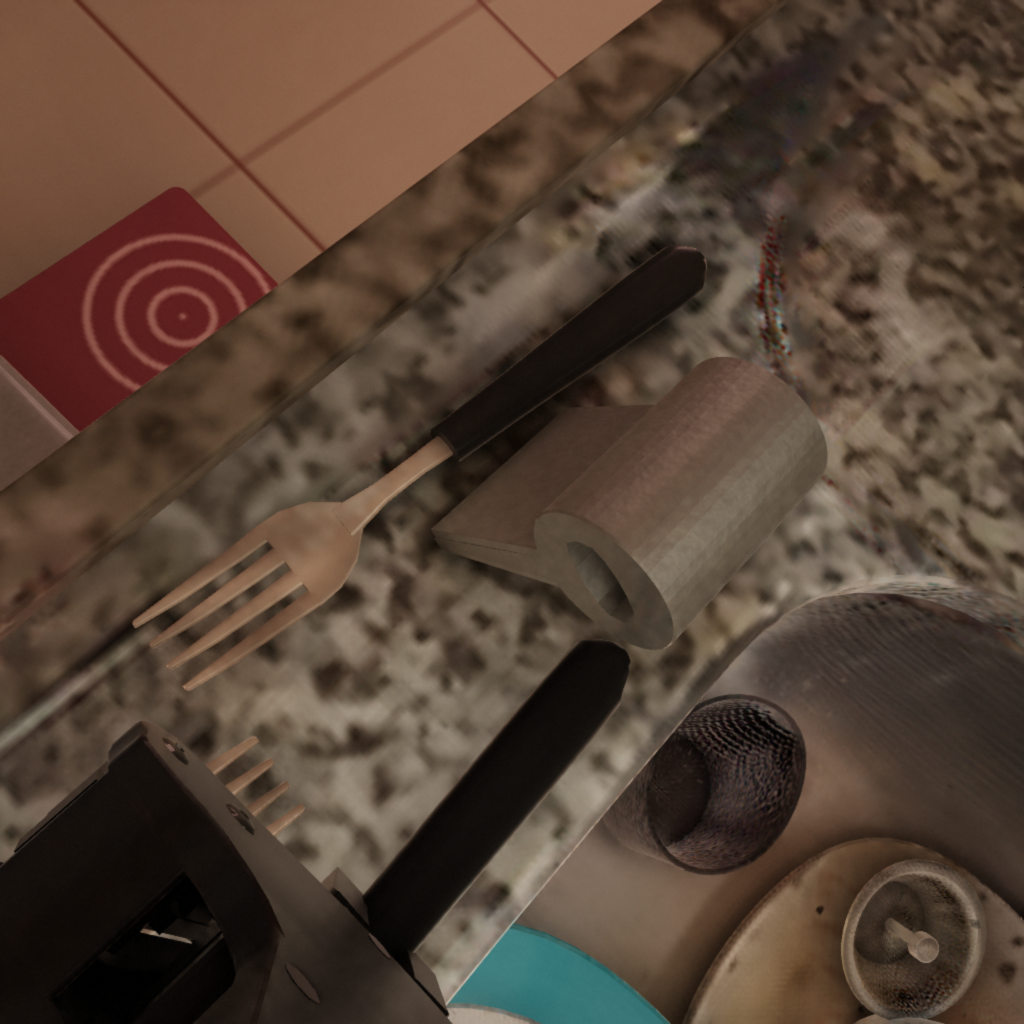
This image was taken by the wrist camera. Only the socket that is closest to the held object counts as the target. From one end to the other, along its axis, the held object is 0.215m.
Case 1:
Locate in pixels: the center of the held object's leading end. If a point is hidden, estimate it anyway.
[613, 655]
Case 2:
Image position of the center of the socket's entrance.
[600, 582]
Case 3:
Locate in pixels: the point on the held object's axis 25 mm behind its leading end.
[545, 736]
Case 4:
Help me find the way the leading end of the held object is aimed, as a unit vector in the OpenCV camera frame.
[0.58, -0.53, 0.62]
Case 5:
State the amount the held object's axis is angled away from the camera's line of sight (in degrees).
54°
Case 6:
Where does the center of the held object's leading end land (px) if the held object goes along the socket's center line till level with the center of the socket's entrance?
[628, 638]
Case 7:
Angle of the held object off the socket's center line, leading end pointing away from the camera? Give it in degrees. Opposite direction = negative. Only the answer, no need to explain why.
15
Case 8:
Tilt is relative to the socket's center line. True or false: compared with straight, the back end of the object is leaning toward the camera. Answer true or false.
true
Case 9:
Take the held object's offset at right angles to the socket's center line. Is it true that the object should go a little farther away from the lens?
No
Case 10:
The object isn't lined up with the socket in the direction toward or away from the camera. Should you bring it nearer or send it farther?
Nearer
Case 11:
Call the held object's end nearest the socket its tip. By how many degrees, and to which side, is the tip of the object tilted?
2° to the left
